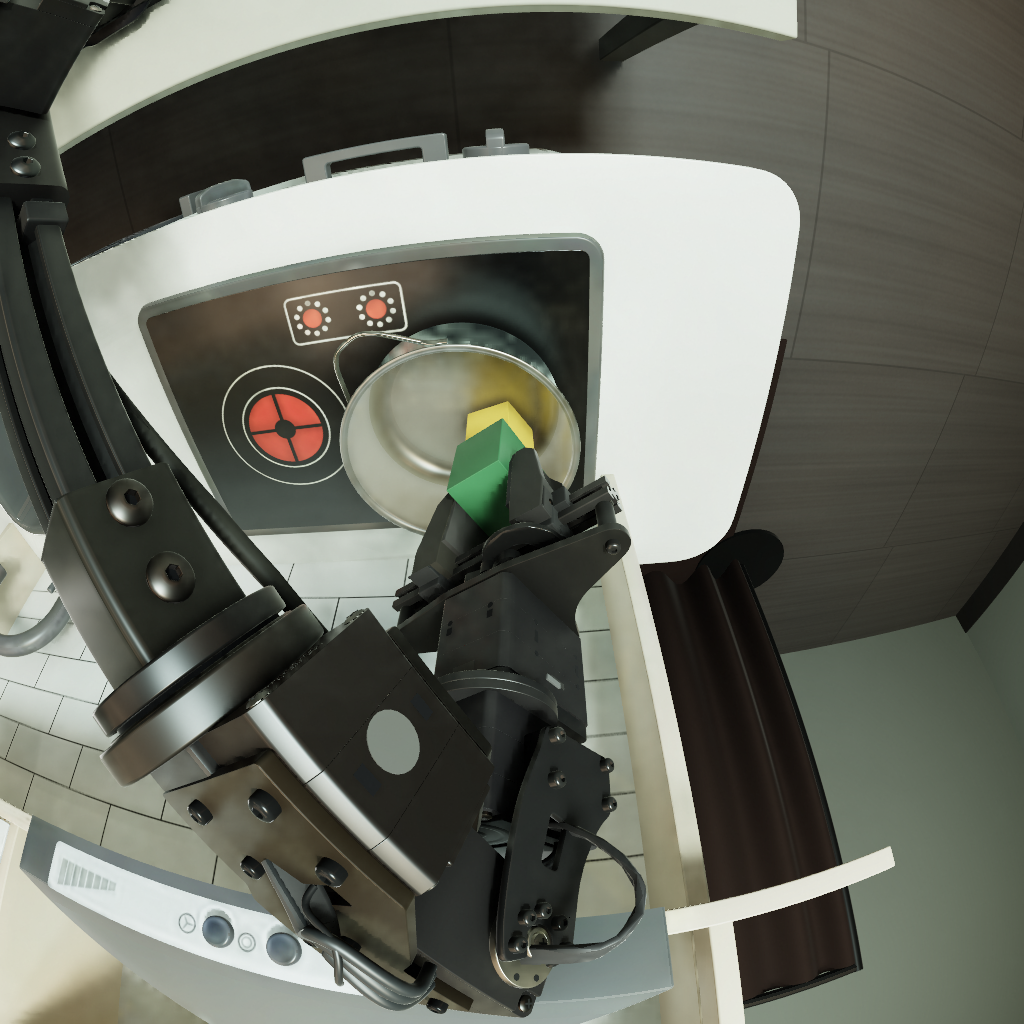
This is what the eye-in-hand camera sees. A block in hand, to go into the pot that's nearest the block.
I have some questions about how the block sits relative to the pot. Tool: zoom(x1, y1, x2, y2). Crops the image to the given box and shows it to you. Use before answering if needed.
zoom(200, 90, 710, 600)
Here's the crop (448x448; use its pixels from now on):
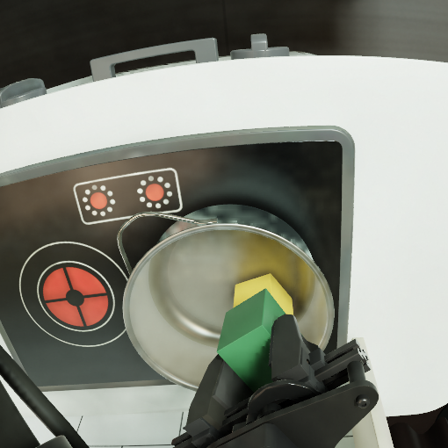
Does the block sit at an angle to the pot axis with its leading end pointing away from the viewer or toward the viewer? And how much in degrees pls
5° away
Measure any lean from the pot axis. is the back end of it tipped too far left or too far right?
left
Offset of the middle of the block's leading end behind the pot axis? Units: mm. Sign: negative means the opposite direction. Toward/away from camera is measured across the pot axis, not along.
-7.1
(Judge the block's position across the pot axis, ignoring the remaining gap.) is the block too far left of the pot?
no
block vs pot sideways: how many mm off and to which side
21.8 mm, right
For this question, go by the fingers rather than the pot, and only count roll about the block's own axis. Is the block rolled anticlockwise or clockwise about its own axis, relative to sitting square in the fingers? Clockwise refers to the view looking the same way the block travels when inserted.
Clockwise
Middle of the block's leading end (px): (266, 326)
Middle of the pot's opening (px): (227, 322)
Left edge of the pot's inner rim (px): (128, 320)
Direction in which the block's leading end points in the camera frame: [0.03, -0.61, 0.79]
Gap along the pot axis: 11.9 mm
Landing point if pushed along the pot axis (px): (266, 313)
